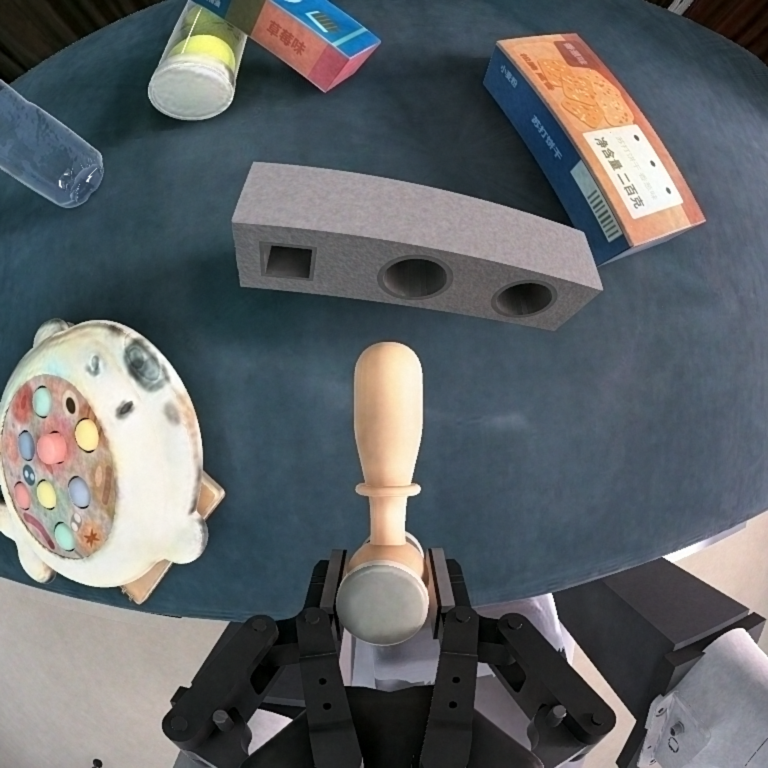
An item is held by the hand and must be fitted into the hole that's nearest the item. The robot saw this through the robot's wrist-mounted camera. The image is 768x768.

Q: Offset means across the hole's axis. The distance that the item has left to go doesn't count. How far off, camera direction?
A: 6.0 mm too far from the camera.

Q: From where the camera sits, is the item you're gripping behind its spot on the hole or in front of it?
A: Behind

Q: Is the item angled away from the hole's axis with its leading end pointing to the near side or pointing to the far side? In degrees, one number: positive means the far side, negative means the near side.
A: -12

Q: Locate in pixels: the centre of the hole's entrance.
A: (415, 279)

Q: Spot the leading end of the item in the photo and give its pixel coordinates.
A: (388, 343)

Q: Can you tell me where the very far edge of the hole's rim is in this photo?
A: (414, 297)

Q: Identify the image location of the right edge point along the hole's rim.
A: (447, 279)

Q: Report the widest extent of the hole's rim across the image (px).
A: 64

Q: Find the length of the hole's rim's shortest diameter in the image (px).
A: 38

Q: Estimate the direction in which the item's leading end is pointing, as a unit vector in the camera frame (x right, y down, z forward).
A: [0.00, -0.98, 0.17]

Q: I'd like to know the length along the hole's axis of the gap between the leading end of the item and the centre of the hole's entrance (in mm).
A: 31.8

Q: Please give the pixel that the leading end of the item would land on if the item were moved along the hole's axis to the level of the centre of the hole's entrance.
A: (388, 286)

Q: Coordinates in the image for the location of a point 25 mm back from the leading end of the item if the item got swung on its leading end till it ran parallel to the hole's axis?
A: (387, 396)
